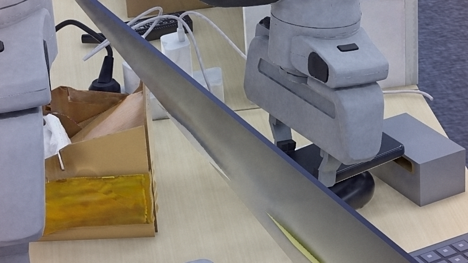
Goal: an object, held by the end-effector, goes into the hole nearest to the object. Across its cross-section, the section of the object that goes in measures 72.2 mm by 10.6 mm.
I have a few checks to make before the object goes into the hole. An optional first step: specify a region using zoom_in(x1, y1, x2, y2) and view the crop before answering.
zoom_in(270, 30, 450, 210)
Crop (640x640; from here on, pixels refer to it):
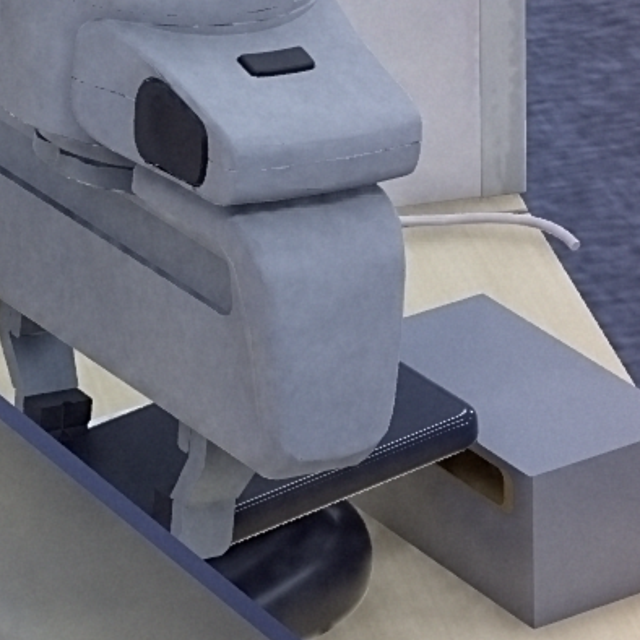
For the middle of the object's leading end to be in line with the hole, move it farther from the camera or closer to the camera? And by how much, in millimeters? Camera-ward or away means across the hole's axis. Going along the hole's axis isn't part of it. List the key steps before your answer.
Leading end at [418, 381], hole at [432, 442]
Gap along the axis ≈ 2.8 mm
Pushed straight in, it lands at [426, 378]
Its miss has a component of 14.1 px closer to the camera
Scale that way ≈ 1.68 px/mm
Offset = 14.1 / 1.68 = 8.4 mm
Final answer: farther, 8.4 mm
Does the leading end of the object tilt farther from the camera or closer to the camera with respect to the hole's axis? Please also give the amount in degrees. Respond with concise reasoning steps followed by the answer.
If it were straight, the object would be seen about 60° from end-on
It's seen about 61° from end-on
Its back end leans 61 - 60 = 1° farther from the camera, so its leading end points closer to the camera
Final answer: closer, 1°
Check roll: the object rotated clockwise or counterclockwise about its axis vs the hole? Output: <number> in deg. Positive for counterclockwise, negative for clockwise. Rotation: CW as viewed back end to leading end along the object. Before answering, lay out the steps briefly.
Across its leading end, its midline runs from [417, 366] to [419, 395]
Matched to the hole, that would run from [417, 366] to [419, 395]
So it's rolled about 0°
Final answer: 0
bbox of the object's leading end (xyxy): [356, 333, 482, 431]
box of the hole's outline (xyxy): [362, 378, 504, 509]
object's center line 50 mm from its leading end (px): [277, 437]
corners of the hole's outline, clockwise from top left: [362, 378], [504, 471], [504, 509], [363, 415]
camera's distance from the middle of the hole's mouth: 153.5 cm
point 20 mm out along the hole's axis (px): [375, 461]
